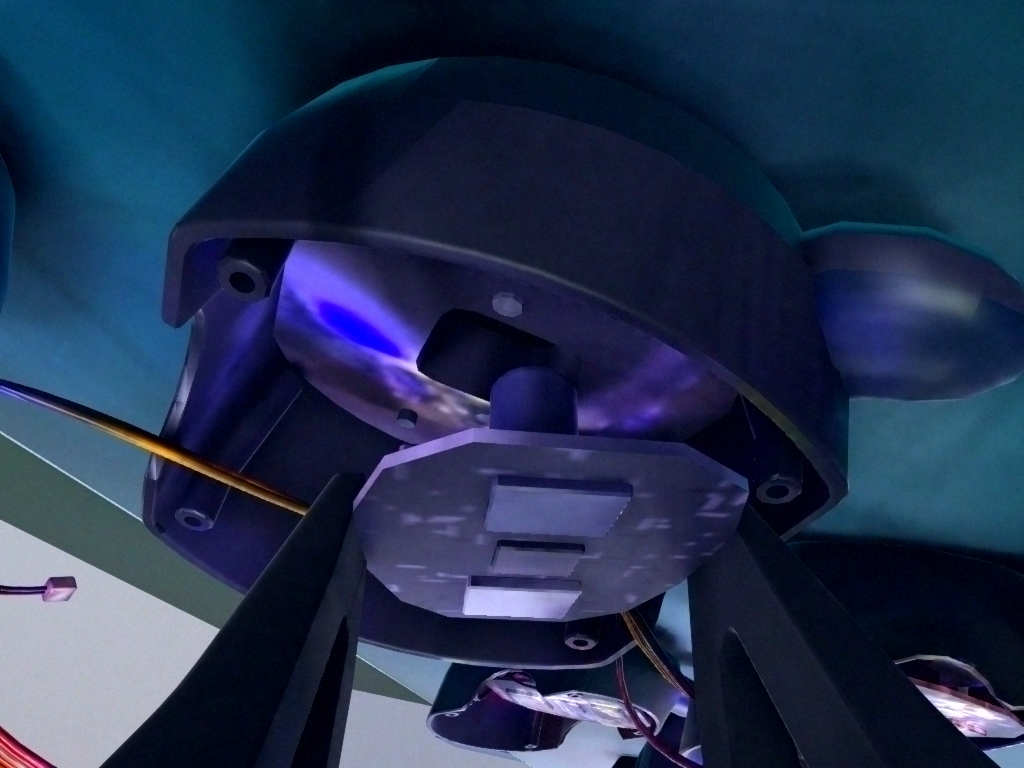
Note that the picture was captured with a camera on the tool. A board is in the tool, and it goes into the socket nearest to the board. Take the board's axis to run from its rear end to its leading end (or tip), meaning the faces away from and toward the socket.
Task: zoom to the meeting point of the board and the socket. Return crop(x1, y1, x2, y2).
crop(430, 250, 820, 640)
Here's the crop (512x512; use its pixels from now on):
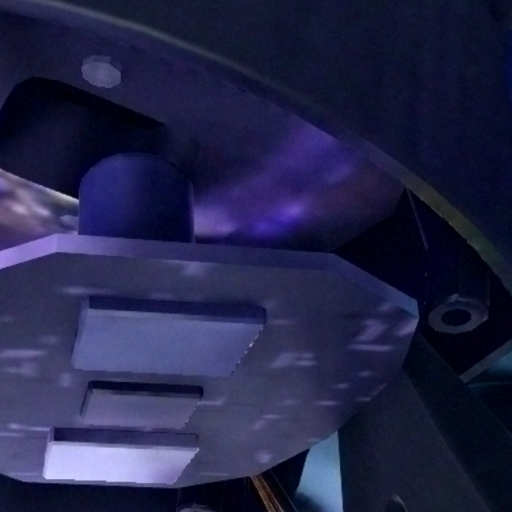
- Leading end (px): (135, 176)
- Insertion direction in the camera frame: [0.21, -0.84, 0.50]
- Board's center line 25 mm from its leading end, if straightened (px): (83, 402)
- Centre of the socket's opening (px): (87, 152)
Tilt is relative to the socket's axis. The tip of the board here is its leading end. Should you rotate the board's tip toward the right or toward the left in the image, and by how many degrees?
Toward the right, 11°
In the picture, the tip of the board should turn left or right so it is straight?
right
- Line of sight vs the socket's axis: 59 degrees
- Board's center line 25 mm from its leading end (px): (134, 409)
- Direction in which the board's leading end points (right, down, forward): [0.02, -0.86, 0.51]
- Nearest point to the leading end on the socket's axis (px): (83, 166)
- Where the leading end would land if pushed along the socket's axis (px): (139, 162)
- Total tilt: 11 degrees
